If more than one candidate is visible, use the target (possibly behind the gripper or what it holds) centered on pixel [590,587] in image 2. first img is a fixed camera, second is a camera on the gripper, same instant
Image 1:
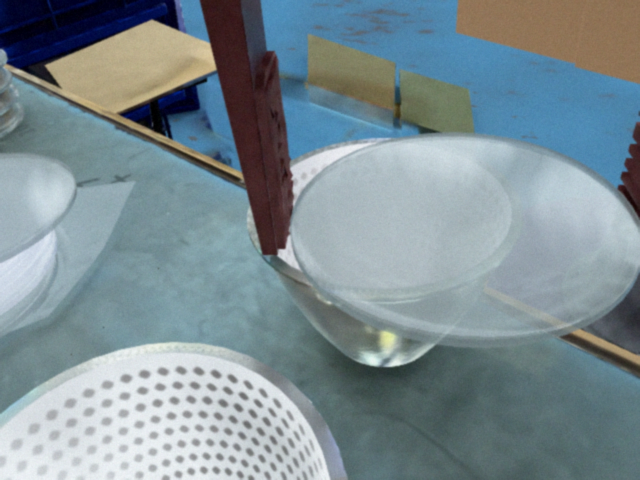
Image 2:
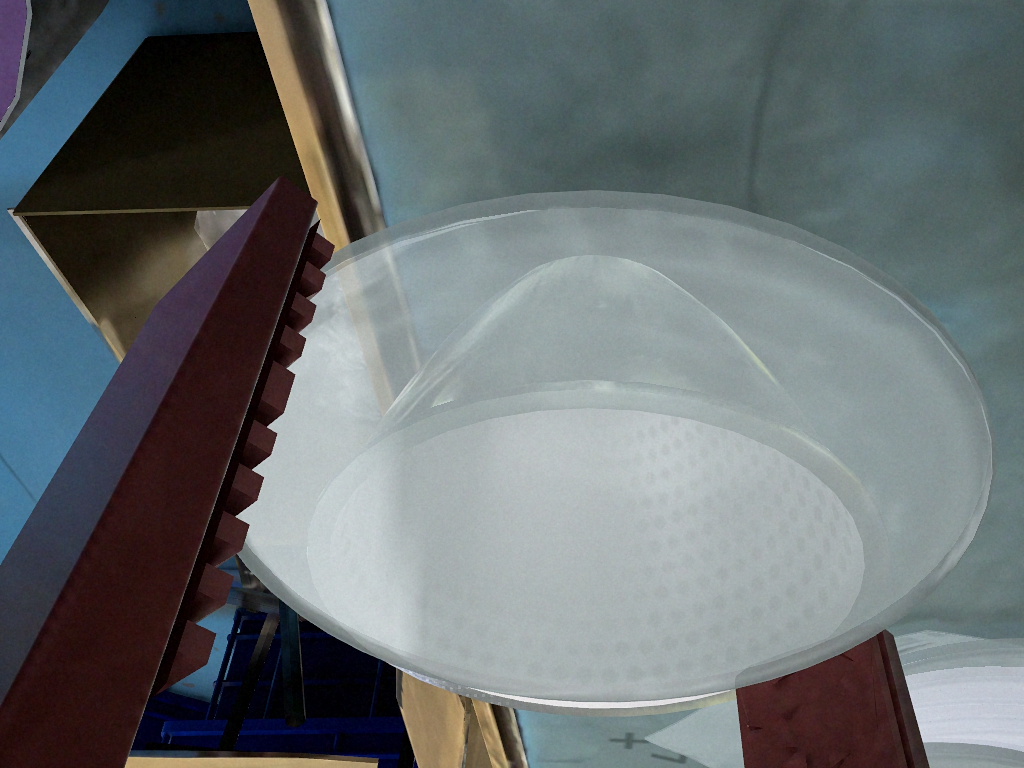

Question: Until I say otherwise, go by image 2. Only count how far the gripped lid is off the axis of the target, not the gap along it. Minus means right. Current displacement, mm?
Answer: 0.7 mm
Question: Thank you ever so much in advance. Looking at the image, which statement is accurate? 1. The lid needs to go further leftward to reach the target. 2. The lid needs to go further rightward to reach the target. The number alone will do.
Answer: 2
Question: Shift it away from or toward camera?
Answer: Away
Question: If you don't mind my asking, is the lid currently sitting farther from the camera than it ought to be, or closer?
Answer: closer
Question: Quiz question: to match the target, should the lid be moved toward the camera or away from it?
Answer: Away from it
